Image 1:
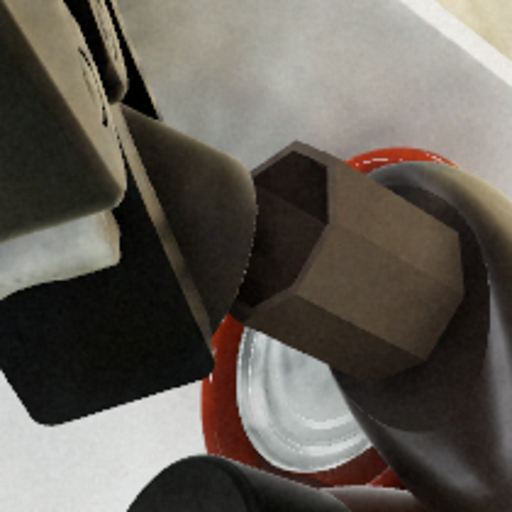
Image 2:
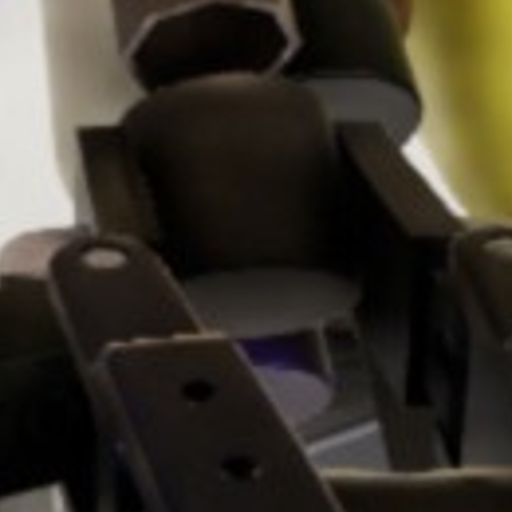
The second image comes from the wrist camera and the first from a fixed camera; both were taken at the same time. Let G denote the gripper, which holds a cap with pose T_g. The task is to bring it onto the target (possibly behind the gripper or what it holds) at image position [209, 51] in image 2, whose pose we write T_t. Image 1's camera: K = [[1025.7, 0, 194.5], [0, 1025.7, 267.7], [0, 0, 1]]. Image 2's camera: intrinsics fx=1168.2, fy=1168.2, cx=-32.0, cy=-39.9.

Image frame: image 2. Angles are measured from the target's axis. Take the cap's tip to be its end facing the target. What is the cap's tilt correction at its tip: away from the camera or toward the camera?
The tip needs 5° away from the camera.
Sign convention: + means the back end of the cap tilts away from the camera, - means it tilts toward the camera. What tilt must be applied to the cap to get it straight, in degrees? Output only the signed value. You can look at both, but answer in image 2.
-5
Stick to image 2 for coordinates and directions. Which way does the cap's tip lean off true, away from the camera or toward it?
Toward
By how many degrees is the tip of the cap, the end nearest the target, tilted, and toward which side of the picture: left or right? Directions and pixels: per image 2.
3° to the right
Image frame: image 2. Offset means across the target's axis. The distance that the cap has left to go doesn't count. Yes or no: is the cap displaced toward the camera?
No
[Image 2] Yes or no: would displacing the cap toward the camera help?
Yes
